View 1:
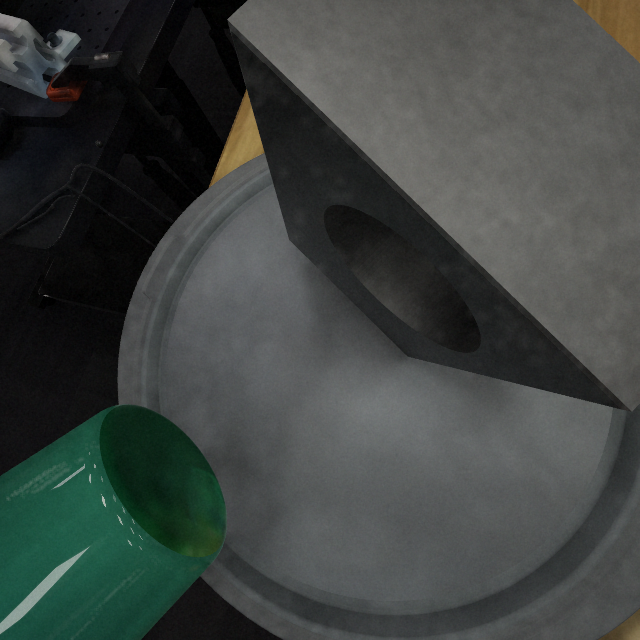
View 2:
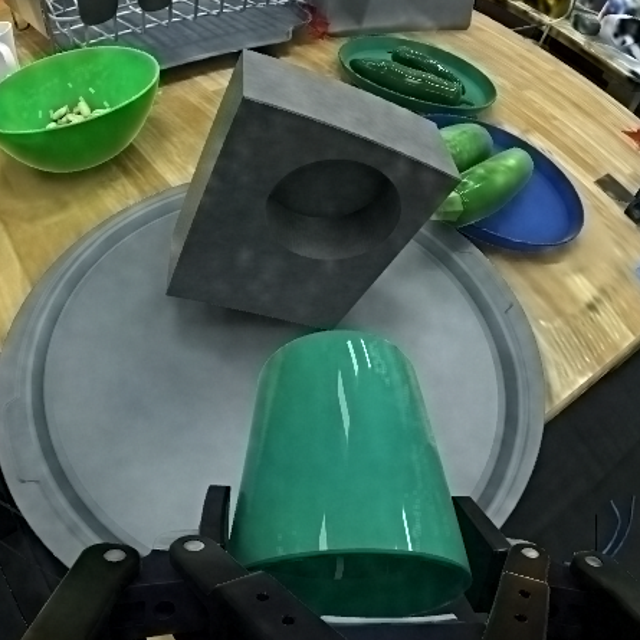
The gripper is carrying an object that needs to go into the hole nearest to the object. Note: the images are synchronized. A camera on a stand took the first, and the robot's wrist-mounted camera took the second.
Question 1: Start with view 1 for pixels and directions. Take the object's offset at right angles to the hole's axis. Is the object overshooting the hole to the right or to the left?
left
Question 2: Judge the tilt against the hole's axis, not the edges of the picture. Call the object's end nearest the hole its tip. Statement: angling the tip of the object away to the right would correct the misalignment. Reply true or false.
false
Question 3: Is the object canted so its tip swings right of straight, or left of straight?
Right
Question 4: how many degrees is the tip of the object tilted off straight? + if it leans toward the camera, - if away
-6°
